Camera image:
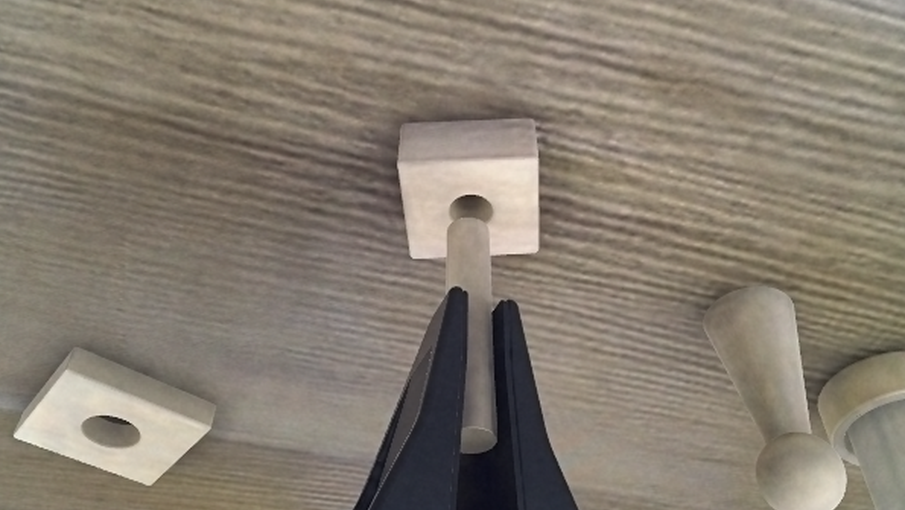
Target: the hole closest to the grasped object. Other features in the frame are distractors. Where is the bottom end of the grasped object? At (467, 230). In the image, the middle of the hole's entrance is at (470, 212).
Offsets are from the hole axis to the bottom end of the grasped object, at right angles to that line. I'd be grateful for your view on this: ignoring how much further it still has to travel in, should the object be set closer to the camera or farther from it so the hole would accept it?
farther
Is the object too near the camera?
Yes
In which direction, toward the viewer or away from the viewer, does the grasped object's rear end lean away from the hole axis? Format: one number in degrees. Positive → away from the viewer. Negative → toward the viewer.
+4.9
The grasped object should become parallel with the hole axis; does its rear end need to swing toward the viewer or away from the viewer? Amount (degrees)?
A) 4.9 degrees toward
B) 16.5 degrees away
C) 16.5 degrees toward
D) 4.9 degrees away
A
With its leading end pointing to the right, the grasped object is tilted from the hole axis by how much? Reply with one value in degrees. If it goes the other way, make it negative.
-0.6
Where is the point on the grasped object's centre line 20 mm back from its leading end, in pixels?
(469, 307)
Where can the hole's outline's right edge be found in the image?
(492, 212)
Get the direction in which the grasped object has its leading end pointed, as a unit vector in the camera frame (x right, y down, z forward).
[-0.02, -0.75, 0.66]
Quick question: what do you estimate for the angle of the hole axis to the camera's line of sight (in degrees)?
40.9
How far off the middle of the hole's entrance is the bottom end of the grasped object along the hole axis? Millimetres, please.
13 mm
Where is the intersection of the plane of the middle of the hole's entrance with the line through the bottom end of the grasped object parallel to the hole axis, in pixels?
(467, 189)
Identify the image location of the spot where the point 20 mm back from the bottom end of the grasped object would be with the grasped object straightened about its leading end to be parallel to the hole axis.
(468, 301)
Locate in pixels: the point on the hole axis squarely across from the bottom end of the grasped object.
(471, 254)
